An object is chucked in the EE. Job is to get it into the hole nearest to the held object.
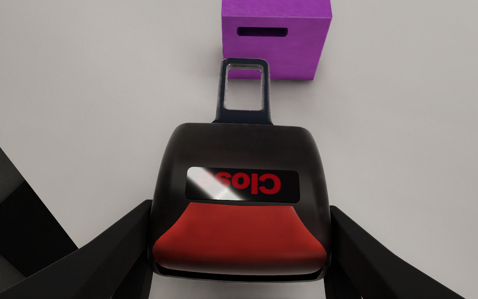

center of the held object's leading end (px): (245, 59)
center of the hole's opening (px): (262, 31)
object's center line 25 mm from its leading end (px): (243, 105)
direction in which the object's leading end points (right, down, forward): [0.03, -0.81, 0.58]
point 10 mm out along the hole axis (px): (262, 49)
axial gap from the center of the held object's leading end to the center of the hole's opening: 19 mm
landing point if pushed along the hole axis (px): (245, 24)
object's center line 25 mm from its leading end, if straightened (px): (244, 111)
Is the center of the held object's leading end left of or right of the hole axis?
left
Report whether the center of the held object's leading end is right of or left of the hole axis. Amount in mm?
7 mm left
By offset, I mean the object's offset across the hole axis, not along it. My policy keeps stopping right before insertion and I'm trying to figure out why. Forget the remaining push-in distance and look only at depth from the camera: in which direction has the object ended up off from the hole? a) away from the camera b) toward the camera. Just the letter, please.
b
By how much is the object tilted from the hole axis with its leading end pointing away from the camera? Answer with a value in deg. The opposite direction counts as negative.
+9
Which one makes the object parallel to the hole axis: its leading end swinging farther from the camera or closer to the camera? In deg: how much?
9 degrees closer
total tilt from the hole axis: 9 degrees
